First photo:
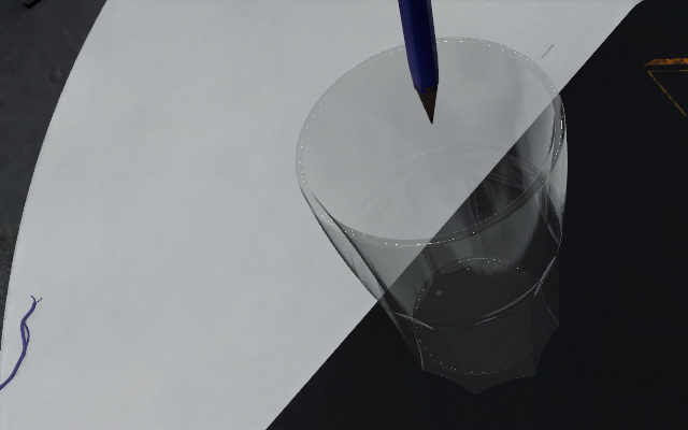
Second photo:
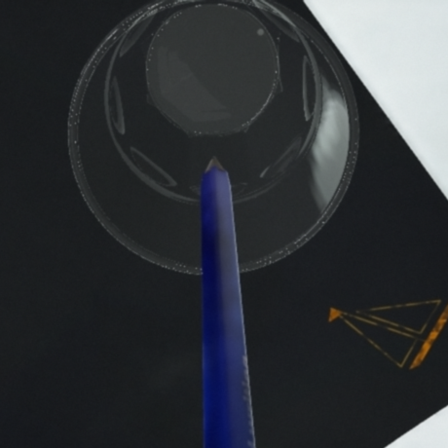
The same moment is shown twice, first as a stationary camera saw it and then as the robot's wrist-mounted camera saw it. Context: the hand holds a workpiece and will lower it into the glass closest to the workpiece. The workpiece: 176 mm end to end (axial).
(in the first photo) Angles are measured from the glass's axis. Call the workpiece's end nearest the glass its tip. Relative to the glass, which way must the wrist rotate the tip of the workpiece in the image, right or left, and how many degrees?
Right, 5.4 degrees
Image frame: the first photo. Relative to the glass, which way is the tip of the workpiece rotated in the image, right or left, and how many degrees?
Left, 5.4 degrees
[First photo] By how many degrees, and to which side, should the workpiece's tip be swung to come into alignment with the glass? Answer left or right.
5.4 degrees, right
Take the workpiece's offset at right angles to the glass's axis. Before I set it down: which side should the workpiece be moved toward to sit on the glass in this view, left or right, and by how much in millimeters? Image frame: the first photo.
Left, 3 millimeters
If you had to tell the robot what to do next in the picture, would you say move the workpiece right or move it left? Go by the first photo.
I'd say move it left.
